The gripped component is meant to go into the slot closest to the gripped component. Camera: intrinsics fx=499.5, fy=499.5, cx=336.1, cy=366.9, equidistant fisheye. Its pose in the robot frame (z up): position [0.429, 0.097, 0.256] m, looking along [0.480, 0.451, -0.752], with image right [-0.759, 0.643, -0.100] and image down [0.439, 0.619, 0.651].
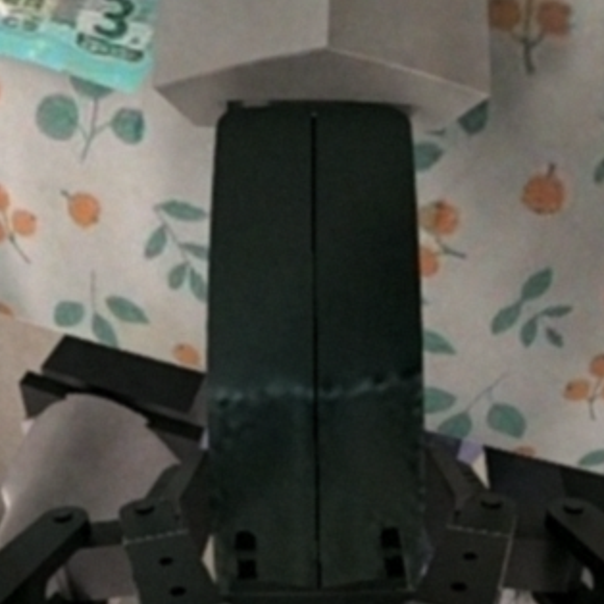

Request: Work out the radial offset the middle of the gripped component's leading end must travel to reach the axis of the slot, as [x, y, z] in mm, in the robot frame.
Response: [-1.3, 1.3, -0.4]

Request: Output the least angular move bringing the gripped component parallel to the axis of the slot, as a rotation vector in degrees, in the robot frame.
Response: [-13, 12, -3]

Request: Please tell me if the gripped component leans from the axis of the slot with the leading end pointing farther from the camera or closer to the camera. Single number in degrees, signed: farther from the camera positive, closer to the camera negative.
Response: 18

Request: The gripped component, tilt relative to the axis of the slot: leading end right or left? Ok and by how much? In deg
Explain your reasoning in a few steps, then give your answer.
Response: Leading end at (313, 117)
50 mm back along its center line: (314, 259)
If it were straight, that would be at (311, 264)
The difference has a component of 2.8 px right
At about 3.14 px/mm, that's 2.8 / 3.14 = 0.9 mm
Its back end leans asin(0.9 / 50) = 1° that way, so its leading end points left
So: left, 1 deg

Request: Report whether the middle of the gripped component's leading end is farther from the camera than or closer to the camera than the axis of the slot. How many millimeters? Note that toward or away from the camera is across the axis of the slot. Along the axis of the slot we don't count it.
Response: Can't tell exactly from this view: probably between 7.0 mm closer and 4.0 mm farther. I'd look again from closer, or from another side.

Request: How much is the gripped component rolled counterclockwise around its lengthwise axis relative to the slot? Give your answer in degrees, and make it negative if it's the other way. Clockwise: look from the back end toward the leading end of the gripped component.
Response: 1
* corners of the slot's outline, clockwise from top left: (216, 101), (423, 105), (411, 118), (226, 114)
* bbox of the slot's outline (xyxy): [216, 101, 423, 118]
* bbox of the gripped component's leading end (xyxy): [226, 107, 402, 130]
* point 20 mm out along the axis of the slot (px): (318, 164)
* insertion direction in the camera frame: [0.02, -0.96, -0.26]
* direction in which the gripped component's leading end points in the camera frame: [-0.01, -1.00, 0.04]
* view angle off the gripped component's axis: 59 deg
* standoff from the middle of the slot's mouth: 3.7 mm
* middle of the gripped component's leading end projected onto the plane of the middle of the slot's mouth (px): (314, 106)
